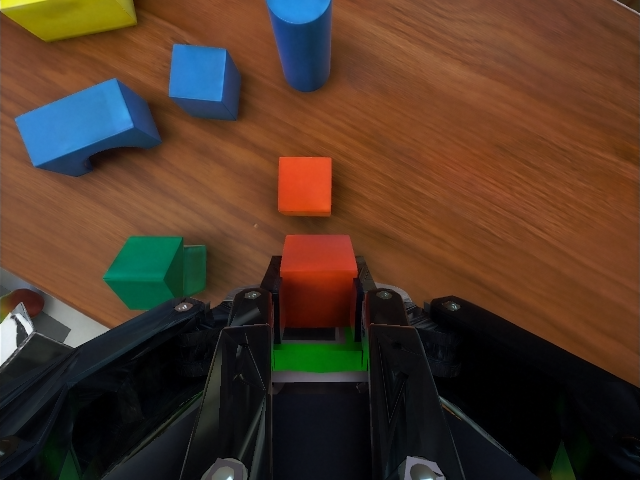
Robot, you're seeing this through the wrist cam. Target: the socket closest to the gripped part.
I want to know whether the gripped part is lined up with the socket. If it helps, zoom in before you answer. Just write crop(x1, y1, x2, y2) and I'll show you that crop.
crop(250, 230, 410, 390)
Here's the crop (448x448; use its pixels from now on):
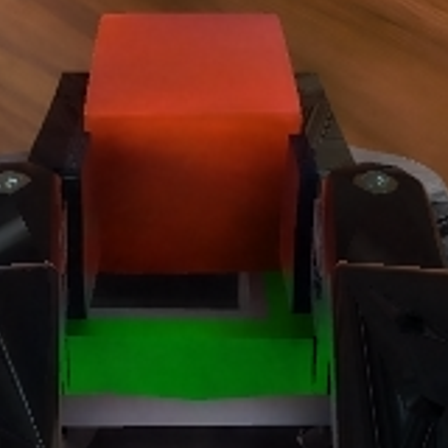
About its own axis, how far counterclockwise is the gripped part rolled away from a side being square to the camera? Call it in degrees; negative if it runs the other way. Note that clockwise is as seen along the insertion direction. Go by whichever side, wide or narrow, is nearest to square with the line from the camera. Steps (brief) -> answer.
Across its leading end, its midline runs from [100, 208] to [278, 207]
Square to the camera, that would run from [100, 207] to [278, 208]
So it's rolled about 1° counterclockwise
Final answer: +1
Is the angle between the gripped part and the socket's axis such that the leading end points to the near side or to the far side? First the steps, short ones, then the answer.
If it were straight, the gripped part would be seen about 65° from end-on
It's seen about 51° from end-on
Its rear end leans 65 - 51 = 14° to the near side, so its leading end points to the far side
Final answer: far side
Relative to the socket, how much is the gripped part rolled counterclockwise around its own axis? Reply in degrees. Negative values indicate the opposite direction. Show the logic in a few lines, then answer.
Across its leading end, its midline runs from [100, 208] to [278, 207]
Matched to the socket, that would run from [100, 207] to [278, 209]
So it's rolled about 2° counterclockwise
Final answer: +2
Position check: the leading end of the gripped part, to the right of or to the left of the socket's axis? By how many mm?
right, 6.3 mm
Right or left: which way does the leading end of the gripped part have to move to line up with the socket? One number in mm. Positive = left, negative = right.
+6.3
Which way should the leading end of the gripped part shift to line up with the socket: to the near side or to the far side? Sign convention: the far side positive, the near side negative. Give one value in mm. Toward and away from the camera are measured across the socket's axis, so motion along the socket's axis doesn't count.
-6.9
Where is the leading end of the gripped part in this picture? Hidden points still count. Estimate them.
[189, 208]
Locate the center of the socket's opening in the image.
[149, 253]
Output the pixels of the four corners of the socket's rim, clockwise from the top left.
[68, 208], [241, 210], [251, 310], [33, 307]
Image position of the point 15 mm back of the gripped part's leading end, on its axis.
[189, 131]
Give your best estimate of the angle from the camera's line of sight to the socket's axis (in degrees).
62 degrees
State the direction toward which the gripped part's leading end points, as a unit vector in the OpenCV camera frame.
[-0.01, 0.89, 0.46]
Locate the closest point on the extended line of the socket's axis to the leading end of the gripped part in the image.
[149, 227]
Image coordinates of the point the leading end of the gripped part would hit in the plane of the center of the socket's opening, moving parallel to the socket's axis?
[189, 232]
